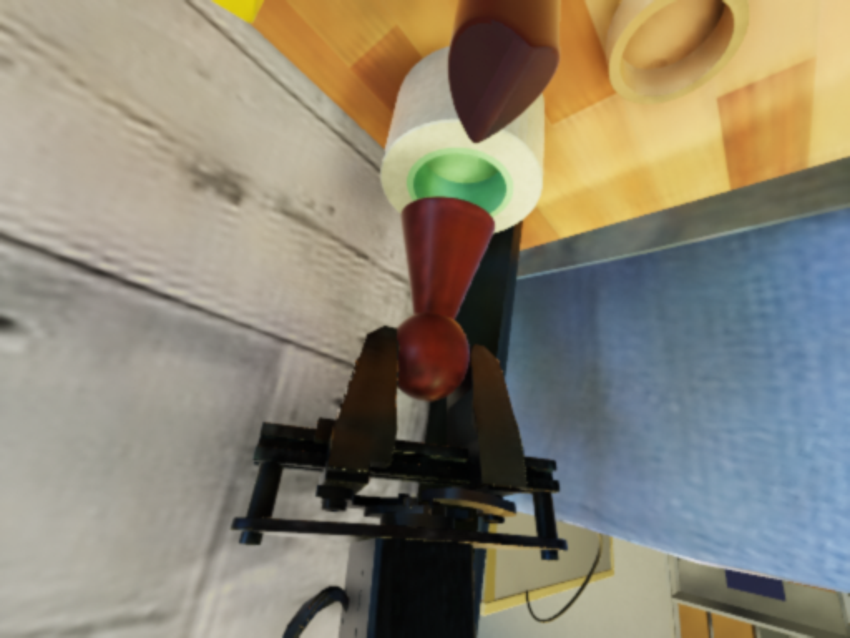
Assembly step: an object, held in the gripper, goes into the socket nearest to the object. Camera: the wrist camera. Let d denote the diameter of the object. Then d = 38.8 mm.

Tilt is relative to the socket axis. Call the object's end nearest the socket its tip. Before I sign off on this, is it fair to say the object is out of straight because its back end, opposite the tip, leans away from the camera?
Yes
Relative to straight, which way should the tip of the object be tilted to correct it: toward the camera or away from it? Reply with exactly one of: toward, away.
away
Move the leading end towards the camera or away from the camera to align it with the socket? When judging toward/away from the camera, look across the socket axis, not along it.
away
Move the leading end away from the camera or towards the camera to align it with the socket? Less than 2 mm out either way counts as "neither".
away
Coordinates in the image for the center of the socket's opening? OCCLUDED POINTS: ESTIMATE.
(459, 190)
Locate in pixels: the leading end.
(447, 221)
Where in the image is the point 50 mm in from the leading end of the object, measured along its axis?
(430, 341)
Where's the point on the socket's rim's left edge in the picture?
(413, 184)
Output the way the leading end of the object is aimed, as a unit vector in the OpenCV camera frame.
[0.14, -0.97, 0.22]
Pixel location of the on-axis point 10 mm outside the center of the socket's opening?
(456, 208)
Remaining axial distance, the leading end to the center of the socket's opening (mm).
21 mm
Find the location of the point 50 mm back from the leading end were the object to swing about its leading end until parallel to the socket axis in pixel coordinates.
(431, 335)
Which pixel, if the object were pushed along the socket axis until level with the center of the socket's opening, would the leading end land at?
(453, 181)
